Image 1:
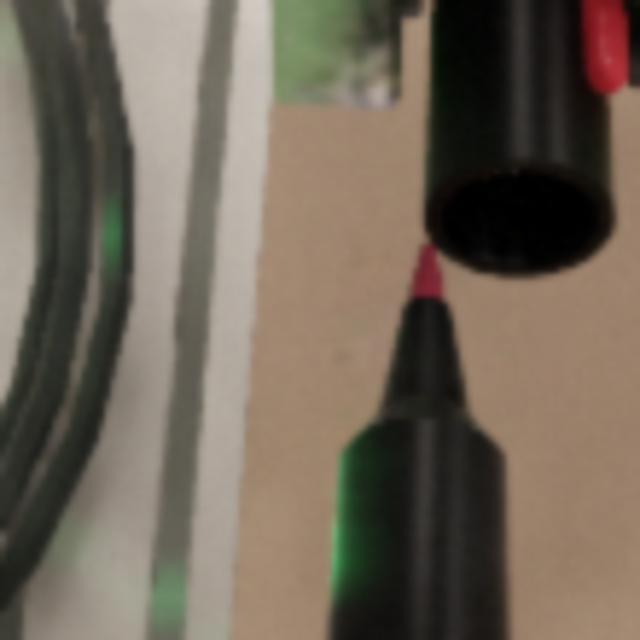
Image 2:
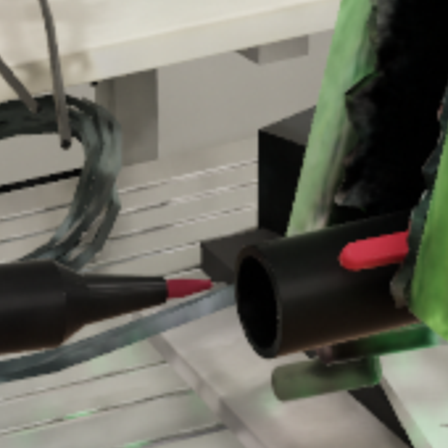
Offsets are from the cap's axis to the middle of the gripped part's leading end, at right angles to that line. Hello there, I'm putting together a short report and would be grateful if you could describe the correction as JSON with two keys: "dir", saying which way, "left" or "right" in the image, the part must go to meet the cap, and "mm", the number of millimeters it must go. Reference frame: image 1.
{"dir": "right", "mm": 5.0}
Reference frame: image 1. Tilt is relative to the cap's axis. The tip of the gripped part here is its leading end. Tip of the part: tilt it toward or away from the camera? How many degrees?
Toward, 7°
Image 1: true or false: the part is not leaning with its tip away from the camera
false
